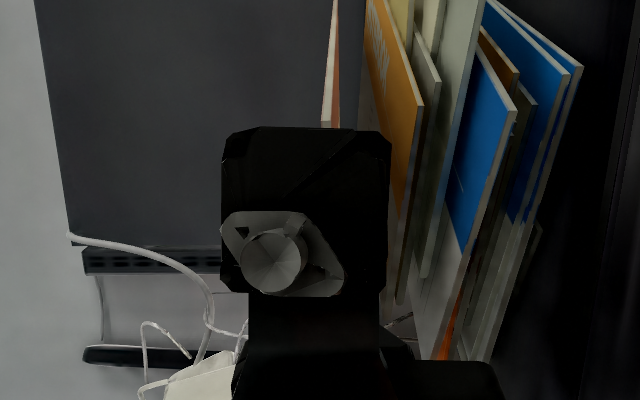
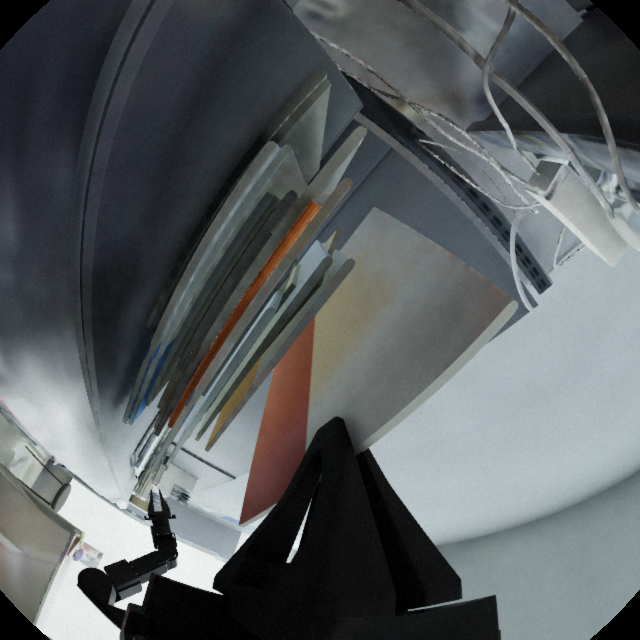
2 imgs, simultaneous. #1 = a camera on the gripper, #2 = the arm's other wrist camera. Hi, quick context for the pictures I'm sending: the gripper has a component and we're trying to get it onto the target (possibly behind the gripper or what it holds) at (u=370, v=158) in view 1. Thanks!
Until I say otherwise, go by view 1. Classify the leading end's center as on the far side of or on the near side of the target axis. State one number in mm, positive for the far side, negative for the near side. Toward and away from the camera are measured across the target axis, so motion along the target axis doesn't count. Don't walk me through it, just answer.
-22.0
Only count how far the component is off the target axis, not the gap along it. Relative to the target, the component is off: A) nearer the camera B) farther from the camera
A
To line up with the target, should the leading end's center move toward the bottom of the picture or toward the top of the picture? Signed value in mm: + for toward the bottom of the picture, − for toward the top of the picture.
-12.9
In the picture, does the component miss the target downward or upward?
It misses downward in the picture.
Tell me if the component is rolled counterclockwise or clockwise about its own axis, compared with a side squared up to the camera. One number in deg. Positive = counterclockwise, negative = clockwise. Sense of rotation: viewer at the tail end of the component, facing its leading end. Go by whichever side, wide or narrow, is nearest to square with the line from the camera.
-28
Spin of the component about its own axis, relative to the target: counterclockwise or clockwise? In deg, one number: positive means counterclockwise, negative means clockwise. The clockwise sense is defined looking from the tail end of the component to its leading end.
10
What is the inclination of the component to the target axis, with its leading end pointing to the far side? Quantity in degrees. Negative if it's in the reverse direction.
-4
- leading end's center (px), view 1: (338, 179)
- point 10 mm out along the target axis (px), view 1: (355, 158)
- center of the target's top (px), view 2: (304, 290)
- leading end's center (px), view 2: (326, 319)
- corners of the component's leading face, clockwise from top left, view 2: (374, 206), (513, 298), (238, 525), (285, 324)
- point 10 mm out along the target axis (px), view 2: (314, 298)
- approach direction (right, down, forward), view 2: [-0.80, -0.56, -0.21]
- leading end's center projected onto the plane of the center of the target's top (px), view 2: (301, 301)
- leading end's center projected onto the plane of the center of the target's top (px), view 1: (375, 178)
